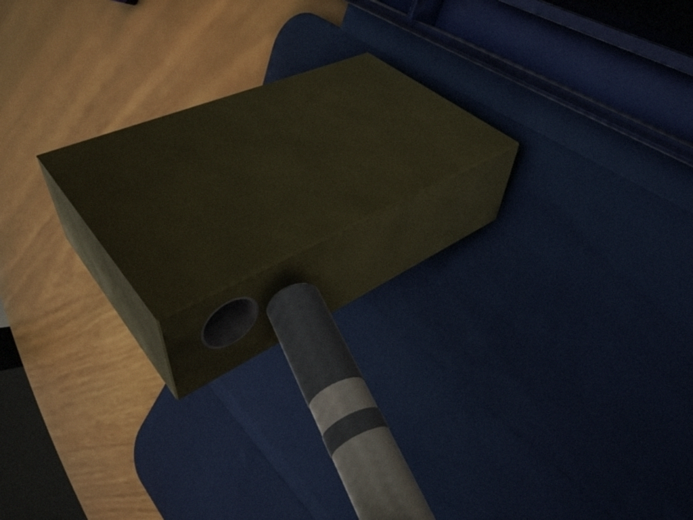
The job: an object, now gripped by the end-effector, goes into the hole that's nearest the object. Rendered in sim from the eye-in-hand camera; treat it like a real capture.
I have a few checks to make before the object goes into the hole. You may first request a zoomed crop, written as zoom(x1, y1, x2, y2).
zoom(160, 210, 450, 500)
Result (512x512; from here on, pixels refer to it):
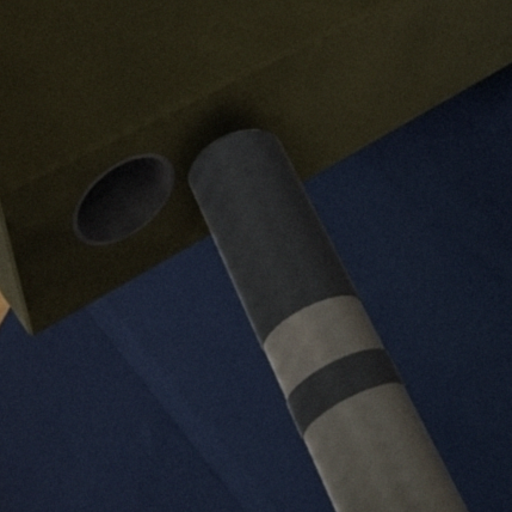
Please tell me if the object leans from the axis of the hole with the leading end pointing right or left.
right
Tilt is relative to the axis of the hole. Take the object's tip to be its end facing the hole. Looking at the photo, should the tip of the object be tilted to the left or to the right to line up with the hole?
To the left.
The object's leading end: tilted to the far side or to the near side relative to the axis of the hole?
near side
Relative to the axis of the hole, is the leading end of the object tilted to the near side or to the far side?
near side
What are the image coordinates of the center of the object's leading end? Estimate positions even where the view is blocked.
(232, 156)
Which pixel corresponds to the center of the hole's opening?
(125, 200)
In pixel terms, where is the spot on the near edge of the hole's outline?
(101, 177)
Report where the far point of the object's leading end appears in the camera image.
(247, 176)
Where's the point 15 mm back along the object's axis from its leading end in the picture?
(297, 294)
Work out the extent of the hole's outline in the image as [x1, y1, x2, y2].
[77, 157, 170, 241]
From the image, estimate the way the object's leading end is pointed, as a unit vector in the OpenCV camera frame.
[-0.42, -0.74, 0.53]
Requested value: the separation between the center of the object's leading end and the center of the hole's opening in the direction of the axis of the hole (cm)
0.3
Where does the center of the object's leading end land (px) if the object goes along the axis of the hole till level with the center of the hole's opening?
(210, 134)
